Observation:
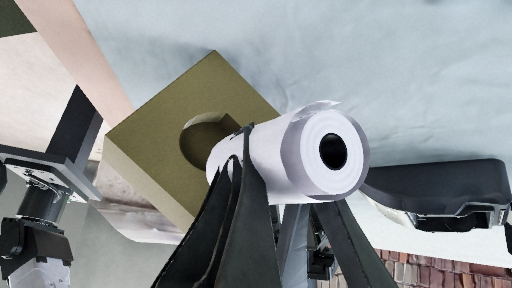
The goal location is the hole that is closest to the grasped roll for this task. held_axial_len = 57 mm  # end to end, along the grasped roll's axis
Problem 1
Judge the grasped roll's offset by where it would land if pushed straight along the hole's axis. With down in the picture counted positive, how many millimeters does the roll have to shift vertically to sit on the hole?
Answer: -22 mm
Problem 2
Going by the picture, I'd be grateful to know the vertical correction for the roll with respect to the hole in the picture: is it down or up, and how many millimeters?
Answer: Up, 22 mm
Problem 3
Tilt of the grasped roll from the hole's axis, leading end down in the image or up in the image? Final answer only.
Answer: up
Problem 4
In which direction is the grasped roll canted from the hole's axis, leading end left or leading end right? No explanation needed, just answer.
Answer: left
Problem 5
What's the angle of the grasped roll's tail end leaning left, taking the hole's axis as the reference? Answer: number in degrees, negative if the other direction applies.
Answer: -4
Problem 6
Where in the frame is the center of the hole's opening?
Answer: (216, 142)
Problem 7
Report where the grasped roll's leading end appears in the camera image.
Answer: (244, 169)
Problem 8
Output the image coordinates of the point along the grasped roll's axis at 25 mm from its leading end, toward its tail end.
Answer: (274, 162)
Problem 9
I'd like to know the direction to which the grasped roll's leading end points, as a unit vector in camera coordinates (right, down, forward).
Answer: [-0.50, 0.17, 0.85]
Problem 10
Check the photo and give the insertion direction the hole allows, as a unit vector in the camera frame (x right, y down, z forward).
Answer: [-0.44, 0.33, 0.84]
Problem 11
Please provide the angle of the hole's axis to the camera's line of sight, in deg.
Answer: 28
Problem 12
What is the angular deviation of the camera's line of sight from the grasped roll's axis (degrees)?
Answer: 29
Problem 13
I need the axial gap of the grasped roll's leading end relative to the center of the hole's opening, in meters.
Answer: 0.027
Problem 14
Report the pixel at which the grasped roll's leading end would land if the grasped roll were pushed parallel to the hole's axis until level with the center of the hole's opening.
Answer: (224, 181)
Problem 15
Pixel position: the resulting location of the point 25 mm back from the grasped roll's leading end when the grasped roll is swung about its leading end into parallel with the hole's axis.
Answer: (270, 152)
